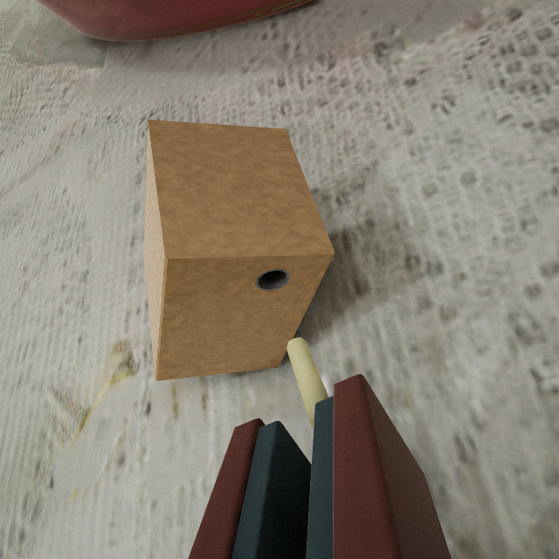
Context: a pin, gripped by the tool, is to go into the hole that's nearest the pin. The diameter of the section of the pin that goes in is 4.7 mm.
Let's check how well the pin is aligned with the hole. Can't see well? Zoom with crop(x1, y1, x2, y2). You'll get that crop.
crop(200, 190, 420, 410)
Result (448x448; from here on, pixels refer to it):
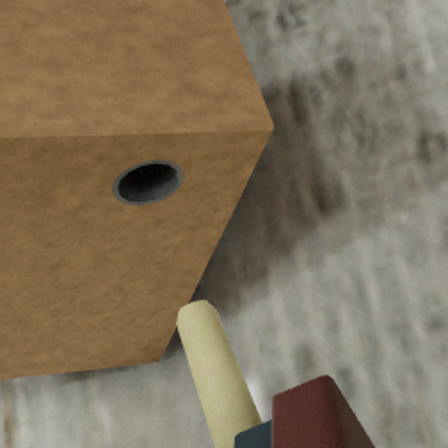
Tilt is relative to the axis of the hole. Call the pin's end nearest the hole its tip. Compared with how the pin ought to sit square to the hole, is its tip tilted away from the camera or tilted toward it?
Toward it
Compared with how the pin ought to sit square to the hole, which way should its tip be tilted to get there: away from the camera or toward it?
Away from the camera
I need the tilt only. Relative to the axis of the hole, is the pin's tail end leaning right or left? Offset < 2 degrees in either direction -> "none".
Right
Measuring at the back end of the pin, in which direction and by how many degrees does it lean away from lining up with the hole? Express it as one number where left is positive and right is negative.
-4°
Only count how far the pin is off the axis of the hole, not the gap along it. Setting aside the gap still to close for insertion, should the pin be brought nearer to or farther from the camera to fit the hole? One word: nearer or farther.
farther
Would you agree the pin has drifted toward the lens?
Yes
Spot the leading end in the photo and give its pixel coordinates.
x=192, y=306
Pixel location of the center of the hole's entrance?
x=148, y=183
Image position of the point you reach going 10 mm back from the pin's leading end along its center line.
x=235, y=425
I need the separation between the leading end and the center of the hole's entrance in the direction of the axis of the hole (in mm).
15.6
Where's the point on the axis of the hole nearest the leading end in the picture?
x=190, y=329
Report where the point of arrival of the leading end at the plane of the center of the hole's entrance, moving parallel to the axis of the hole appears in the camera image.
x=149, y=157
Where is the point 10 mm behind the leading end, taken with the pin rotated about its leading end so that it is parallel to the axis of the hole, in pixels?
x=226, y=420
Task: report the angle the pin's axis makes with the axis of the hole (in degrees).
13
